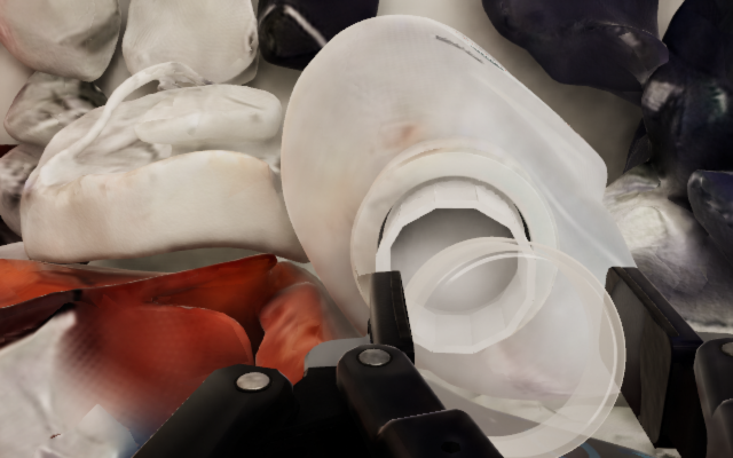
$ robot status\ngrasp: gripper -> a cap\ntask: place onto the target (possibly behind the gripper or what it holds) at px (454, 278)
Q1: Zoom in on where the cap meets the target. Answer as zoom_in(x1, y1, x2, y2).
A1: zoom_in(283, 8, 733, 458)
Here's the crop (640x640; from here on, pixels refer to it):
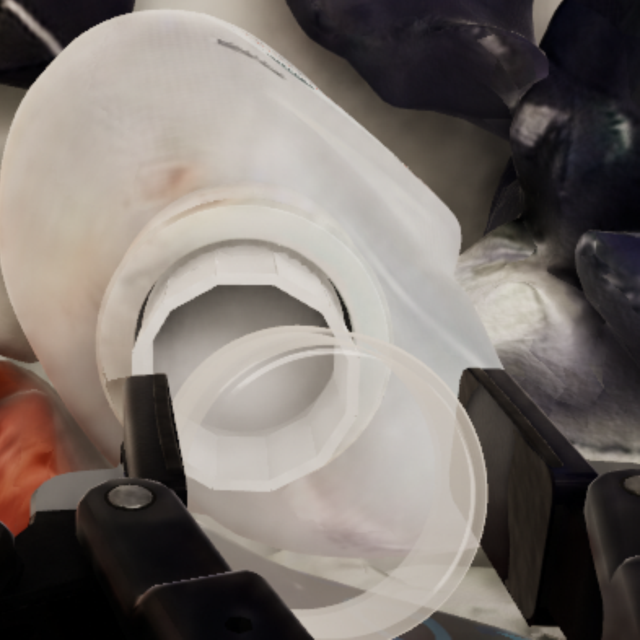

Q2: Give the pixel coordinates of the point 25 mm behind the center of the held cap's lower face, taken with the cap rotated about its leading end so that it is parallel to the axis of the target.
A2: [309, 534]

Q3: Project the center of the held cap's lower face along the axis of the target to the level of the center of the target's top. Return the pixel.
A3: [293, 437]

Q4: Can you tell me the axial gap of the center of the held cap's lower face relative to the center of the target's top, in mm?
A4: 16.4 mm

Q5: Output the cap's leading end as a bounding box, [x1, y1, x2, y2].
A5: [156, 326, 441, 615]

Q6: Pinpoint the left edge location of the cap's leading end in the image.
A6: [154, 485]

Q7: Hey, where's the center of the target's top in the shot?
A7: [244, 384]

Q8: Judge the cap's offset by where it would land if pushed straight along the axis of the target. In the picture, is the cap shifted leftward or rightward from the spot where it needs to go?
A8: It's shifted rightward.

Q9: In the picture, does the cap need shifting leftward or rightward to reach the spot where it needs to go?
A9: It needs shifting leftward.

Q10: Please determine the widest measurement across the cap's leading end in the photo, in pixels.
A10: 291 px

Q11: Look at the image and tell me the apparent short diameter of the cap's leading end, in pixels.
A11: 284 px

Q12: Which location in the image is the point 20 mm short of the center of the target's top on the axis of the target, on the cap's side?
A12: [245, 420]

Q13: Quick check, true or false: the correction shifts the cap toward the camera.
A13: True

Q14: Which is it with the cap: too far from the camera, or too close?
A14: Too far from the camera, 10.2 mm.

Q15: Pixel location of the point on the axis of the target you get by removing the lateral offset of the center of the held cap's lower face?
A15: [245, 413]

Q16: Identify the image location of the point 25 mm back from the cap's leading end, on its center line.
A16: [332, 492]

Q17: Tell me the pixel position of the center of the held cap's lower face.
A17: [298, 470]

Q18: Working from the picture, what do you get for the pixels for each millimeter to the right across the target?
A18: 5.8

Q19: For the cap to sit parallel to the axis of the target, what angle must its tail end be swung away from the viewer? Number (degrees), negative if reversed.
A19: 12.8
